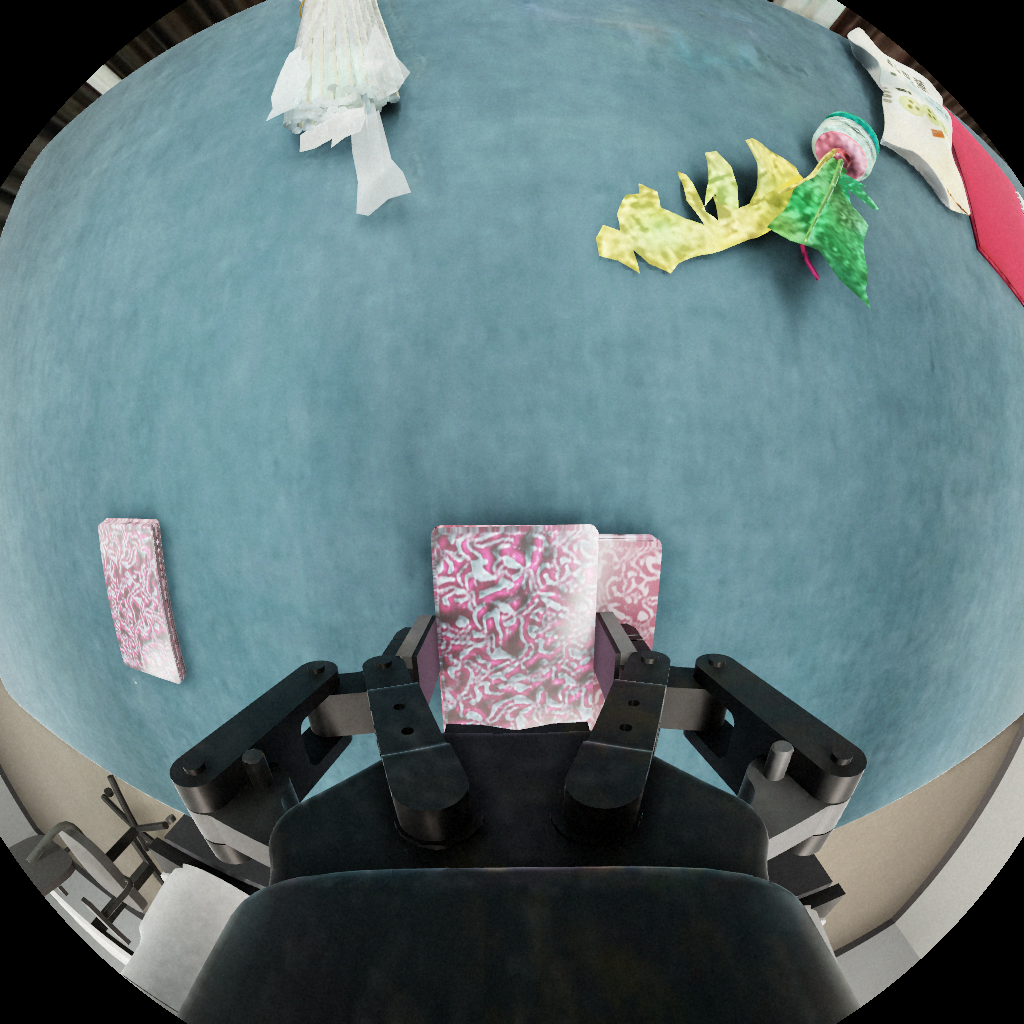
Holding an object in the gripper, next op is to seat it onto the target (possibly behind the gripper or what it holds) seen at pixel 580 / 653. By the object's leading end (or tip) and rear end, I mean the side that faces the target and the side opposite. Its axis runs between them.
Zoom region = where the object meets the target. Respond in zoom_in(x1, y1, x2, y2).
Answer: zoom_in(330, 390, 770, 830)
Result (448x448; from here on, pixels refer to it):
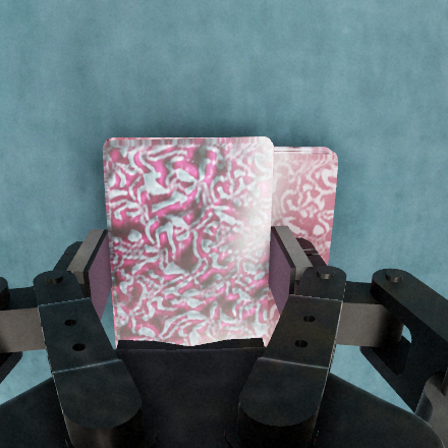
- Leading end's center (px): (189, 260)
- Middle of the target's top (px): (255, 267)
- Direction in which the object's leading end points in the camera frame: [0.01, -0.09, 1.00]
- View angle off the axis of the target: 28°
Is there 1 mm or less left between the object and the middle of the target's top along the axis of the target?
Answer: No
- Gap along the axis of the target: 5.2 mm
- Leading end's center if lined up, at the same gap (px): (257, 273)
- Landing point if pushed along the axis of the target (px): (189, 254)
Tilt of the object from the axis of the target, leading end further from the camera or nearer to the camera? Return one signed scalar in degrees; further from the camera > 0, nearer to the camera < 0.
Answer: 2
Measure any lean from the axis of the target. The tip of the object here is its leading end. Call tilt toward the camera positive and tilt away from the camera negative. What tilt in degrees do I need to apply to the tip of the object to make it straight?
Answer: +2°
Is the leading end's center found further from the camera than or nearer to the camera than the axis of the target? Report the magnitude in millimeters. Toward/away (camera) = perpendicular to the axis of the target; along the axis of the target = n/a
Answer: 10.0 mm nearer
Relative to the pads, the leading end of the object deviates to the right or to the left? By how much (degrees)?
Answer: Can't tell exactly from this view: probably between 13° left and 17° right. A closer look or another angle would help.
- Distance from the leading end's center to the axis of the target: 25.9 mm
